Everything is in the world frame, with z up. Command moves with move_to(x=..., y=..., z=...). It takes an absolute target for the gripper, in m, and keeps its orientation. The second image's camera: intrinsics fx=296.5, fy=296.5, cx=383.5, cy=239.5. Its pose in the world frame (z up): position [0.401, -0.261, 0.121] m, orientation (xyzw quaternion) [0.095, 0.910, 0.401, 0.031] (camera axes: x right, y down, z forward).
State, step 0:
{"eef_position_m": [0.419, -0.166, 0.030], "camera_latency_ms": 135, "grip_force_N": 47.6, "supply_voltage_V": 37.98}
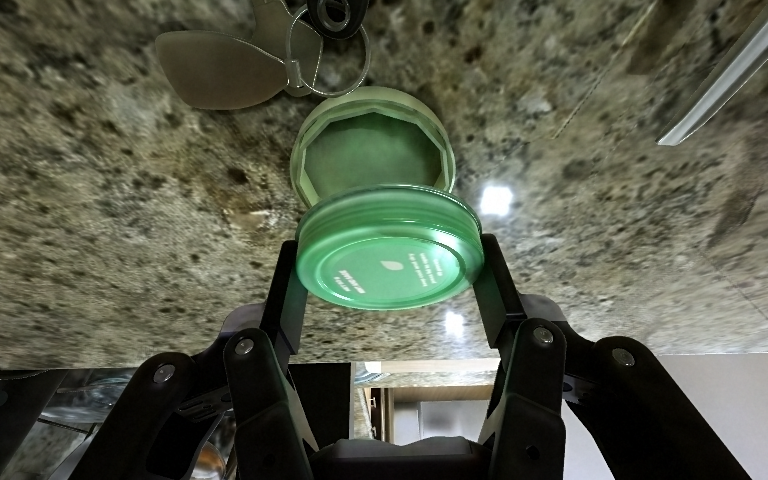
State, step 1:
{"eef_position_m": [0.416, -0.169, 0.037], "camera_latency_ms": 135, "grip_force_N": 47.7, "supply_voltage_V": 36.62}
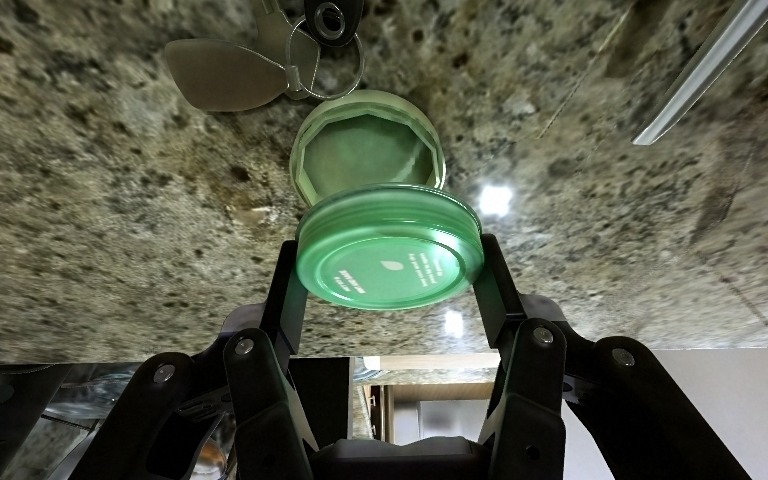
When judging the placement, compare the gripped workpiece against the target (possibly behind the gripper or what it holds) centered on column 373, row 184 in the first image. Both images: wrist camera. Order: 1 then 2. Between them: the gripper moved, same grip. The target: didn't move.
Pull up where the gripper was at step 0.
[0.419, -0.166, 0.030]
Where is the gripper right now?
[0.416, -0.169, 0.037]
